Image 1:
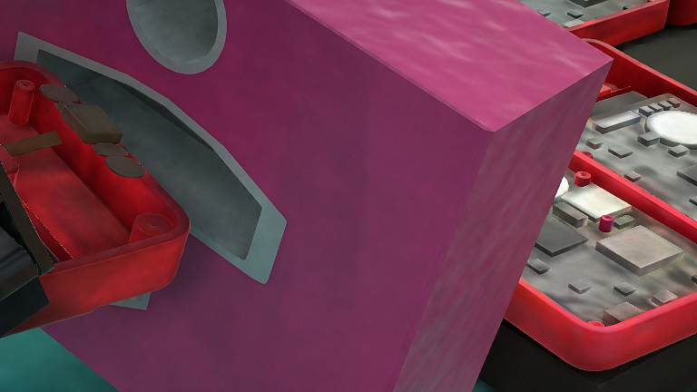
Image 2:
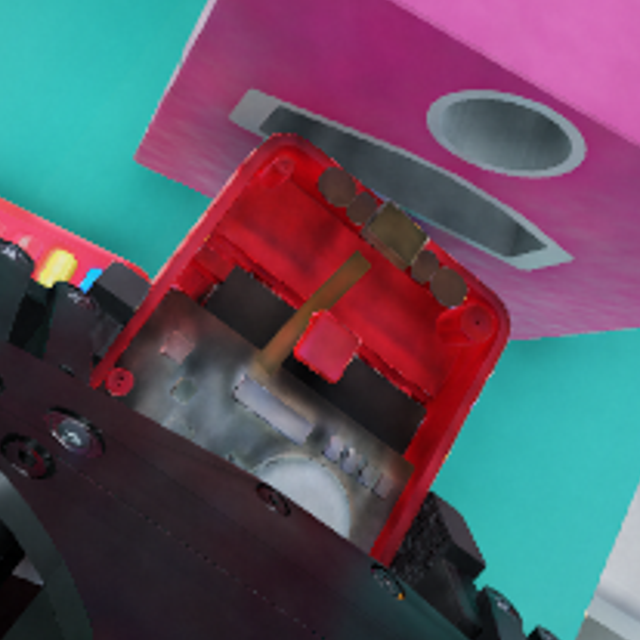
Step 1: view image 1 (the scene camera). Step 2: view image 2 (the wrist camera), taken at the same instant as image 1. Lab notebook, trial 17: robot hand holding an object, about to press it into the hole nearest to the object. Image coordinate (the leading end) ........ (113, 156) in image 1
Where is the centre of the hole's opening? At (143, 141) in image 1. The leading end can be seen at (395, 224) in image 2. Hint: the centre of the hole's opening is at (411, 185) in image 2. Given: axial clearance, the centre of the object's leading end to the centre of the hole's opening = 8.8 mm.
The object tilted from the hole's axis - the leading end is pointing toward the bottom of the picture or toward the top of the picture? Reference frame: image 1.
Down

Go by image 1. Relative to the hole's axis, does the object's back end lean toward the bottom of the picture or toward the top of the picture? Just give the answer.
Up

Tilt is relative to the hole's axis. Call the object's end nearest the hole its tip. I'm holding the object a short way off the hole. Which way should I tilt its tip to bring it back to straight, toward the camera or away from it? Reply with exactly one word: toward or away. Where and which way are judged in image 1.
away

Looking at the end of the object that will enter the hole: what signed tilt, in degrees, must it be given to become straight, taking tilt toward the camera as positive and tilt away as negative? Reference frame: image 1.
-7°
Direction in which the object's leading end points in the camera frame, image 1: [0.73, -0.19, 0.65]
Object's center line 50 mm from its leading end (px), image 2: (259, 440)
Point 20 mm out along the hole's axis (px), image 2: (379, 274)
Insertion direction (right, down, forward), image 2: [0.35, -0.89, 0.29]
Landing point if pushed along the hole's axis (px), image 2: (409, 185)
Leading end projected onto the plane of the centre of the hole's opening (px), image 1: (142, 142)
